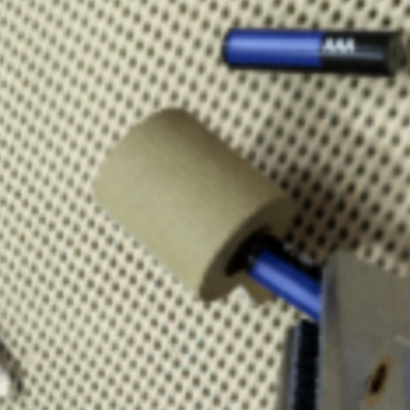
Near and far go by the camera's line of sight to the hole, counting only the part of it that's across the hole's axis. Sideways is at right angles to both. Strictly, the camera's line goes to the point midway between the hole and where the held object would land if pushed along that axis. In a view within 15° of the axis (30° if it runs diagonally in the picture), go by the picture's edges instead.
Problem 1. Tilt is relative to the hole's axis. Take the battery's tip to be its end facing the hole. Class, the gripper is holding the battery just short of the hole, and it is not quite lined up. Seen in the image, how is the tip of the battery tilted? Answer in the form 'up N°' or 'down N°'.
down 8°

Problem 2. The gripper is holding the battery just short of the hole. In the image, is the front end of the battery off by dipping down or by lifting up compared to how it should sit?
down
